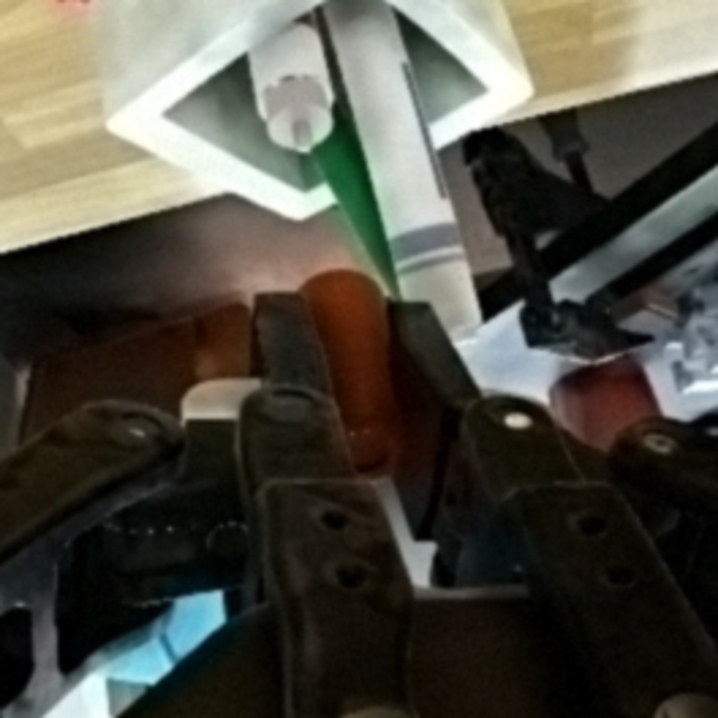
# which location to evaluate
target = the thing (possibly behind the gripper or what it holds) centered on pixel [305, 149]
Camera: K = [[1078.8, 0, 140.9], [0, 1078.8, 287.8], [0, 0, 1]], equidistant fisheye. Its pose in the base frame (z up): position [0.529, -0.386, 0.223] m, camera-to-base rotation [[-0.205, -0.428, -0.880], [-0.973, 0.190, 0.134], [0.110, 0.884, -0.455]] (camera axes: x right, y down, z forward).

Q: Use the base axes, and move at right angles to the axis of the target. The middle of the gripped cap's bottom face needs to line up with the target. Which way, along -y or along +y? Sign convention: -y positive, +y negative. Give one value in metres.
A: 0.000
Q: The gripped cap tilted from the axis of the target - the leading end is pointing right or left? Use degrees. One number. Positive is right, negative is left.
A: 1
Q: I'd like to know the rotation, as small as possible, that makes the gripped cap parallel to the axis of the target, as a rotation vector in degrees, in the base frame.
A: [2, -26, 0]
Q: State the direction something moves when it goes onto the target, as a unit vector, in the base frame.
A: [0.00, 0.00, -1.00]
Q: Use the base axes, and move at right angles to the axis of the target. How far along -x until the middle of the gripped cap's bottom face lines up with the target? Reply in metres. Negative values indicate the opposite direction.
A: 0.000
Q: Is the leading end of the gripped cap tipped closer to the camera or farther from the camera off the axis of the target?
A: farther
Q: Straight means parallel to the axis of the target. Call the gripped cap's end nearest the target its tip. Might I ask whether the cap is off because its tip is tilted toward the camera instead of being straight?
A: No
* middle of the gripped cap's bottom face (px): (337, 306)
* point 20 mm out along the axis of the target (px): (327, 245)
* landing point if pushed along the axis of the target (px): (303, 148)
